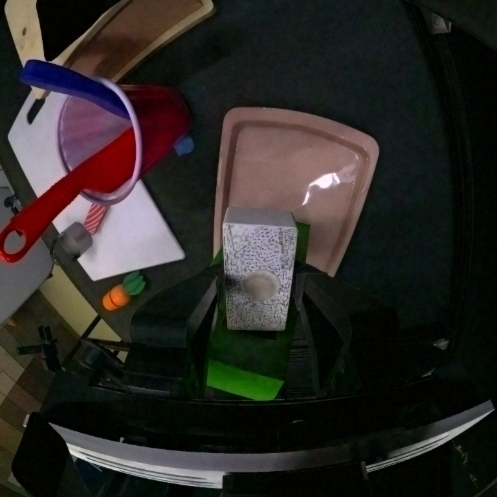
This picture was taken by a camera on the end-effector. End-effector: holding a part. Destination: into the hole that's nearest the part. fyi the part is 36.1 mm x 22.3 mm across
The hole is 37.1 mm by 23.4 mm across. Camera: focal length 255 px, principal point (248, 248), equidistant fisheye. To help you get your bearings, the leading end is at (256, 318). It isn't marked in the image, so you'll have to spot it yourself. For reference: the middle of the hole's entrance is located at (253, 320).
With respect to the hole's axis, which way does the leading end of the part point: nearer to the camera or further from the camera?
Nearer

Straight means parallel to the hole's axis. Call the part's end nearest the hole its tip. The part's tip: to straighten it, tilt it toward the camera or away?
Away, by 7°.

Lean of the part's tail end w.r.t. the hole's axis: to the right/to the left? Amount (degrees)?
Left, 6°

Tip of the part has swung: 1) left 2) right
2

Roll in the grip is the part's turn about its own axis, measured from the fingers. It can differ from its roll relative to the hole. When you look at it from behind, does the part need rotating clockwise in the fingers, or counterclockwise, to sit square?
counterclockwise

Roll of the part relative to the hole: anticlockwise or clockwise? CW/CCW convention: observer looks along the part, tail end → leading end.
Anticlockwise

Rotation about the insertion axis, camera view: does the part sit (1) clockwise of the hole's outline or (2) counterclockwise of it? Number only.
2

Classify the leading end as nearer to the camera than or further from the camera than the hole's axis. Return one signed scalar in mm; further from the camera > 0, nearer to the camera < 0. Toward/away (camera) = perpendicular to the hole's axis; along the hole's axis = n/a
-0.2
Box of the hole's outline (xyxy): [221, 300, 283, 341]
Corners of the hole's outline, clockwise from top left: (232, 300), (283, 314), (276, 341), (221, 326)
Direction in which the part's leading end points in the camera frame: [-0.01, 0.86, 0.50]
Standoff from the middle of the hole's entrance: 2.9 mm
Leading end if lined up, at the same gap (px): (253, 317)
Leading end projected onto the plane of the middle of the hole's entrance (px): (255, 321)
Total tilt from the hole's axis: 9°
